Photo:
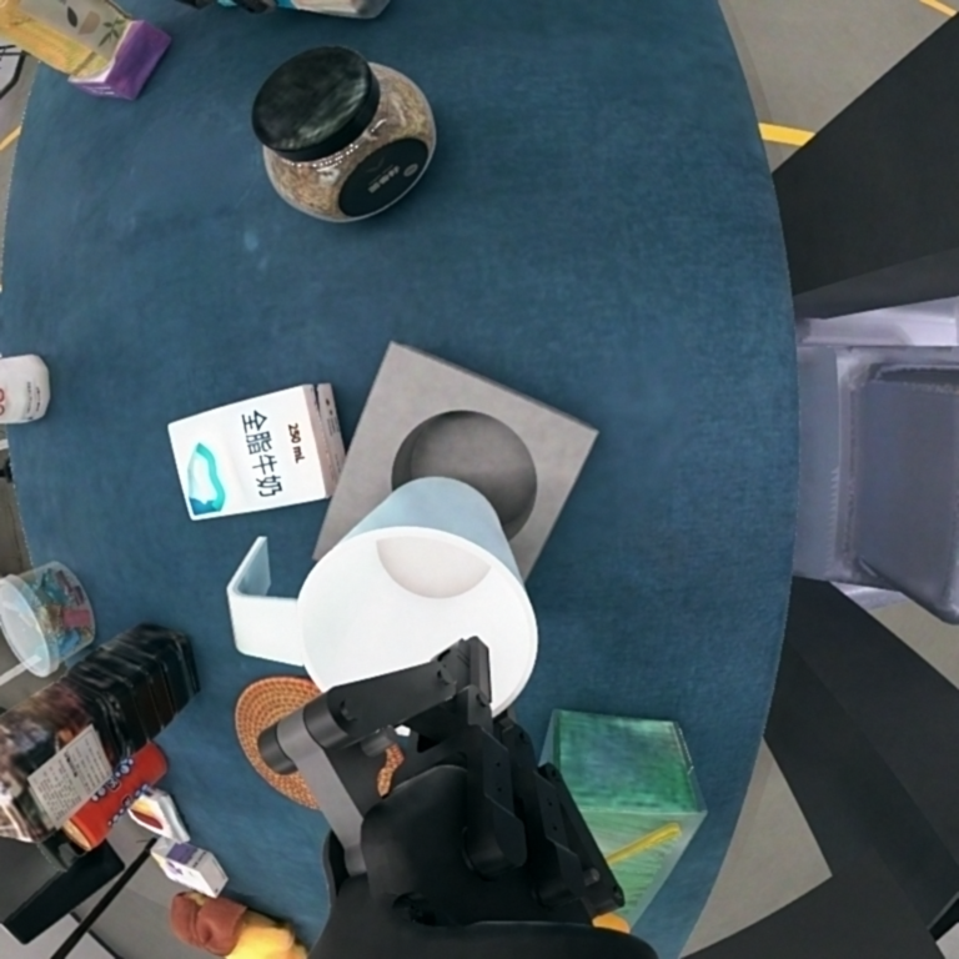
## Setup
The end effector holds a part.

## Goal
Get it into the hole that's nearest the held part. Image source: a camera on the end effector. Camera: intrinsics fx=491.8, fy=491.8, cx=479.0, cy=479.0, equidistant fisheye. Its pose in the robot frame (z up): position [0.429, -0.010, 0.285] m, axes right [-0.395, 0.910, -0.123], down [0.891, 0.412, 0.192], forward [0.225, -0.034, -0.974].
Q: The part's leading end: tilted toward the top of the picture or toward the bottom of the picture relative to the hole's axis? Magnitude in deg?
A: Up, 0.7 degrees

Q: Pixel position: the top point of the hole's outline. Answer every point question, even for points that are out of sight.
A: (462, 410)

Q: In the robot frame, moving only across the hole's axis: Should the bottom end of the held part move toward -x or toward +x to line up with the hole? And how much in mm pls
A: -x, 31.3 mm

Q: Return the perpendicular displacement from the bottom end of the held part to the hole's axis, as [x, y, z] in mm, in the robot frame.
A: [-31.3, 0.3, 0.0]

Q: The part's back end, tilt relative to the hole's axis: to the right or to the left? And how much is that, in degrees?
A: Right, 7.5 degrees

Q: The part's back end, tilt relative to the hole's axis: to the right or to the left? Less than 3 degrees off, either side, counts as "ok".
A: Right

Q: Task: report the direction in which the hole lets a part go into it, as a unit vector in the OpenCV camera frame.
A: [0.12, -0.19, 0.97]

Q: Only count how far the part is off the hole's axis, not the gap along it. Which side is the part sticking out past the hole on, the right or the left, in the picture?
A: left

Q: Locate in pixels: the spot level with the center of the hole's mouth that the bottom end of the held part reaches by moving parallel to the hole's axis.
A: (438, 538)

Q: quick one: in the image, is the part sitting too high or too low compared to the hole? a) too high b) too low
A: b

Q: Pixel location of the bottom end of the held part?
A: (436, 540)

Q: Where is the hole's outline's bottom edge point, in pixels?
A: (463, 554)

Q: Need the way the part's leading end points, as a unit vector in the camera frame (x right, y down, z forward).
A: [-0.01, -0.21, 0.98]
